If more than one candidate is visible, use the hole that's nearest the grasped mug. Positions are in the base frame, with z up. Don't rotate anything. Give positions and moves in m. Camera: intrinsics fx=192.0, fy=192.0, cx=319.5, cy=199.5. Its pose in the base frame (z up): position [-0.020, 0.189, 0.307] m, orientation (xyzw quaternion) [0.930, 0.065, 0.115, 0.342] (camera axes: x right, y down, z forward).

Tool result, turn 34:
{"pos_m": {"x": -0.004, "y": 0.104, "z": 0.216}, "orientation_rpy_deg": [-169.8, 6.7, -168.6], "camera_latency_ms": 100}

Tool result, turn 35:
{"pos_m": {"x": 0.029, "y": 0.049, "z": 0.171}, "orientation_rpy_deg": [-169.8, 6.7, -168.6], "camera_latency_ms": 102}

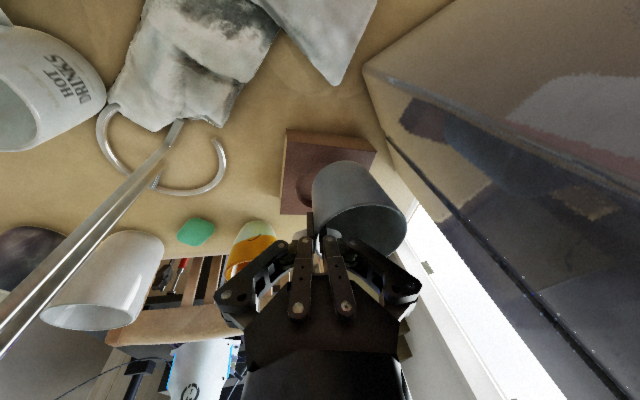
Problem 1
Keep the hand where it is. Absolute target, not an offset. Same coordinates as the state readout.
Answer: {"x": 0.029, "y": 0.049, "z": 0.171}
